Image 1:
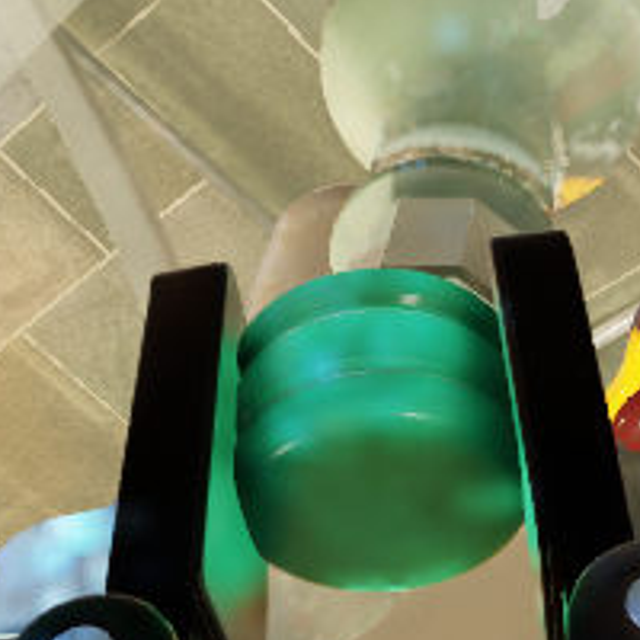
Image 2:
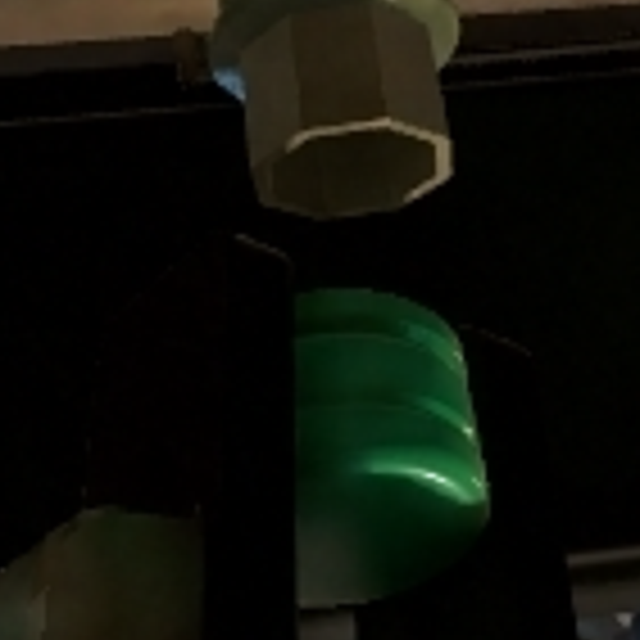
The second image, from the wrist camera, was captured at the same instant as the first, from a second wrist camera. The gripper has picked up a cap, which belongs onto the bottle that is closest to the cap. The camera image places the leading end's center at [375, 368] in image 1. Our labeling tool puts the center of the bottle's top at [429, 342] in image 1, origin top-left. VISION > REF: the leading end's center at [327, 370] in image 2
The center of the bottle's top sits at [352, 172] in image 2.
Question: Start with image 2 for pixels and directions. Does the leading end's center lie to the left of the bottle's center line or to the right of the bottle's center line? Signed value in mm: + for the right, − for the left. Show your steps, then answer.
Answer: Leading end at [327, 370], bottle at [352, 172]
Gap along the axis ≈ 16.2 mm
Pushed straight on, it lands at [309, 215]
Its miss has a component of 48.5 px to the left
Scale that way ≈ 9.97 px/mm
Offset = 48.5 / 9.97 = 4.9 mm
Answer: -4.9

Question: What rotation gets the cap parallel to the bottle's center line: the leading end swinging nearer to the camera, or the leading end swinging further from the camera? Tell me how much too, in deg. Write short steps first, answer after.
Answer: If it were straight, the cap would be seen about 71° from end-on
It's seen about 57° from end-on
Its back end leans 71 - 57 = 14° nearer to the camera, so its leading end points further from the camera
Answer: Nearer, 14°

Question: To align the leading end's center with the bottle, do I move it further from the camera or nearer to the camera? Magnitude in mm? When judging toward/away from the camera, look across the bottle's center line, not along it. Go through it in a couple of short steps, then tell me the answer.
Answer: Image 2: leading end at [327, 370], bottle at [352, 172]
Image 1: leading end at [375, 368], bottle at [429, 342]
Let g be the gap along the axis, d the offset away from image 2's camera, and s the offset to the right in image 2
s ≈ -4.9 mm
In image 2 it looks 18.1 mm out along the axis: 0.89 g + 0.45 d + 0.01 s = 18.1
In image 1 it looks -4.4 mm across the axis (right is positive): -0.85 d - 0.53 s = -4.4
Solving: g = 16.2 mm, d = 8.2 mm
Answer: Nearer, 8.2 mm
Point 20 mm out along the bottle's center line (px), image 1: [402, 473]
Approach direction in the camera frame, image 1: [0.15, -0.65, 0.74]
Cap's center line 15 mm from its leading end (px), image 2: [343, 521]
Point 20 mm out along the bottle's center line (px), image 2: [381, 373]
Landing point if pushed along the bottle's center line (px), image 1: [400, 268]

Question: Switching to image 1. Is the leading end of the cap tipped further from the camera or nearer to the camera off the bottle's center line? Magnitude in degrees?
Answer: Nearer, 7°

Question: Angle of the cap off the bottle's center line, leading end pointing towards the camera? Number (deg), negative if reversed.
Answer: 7
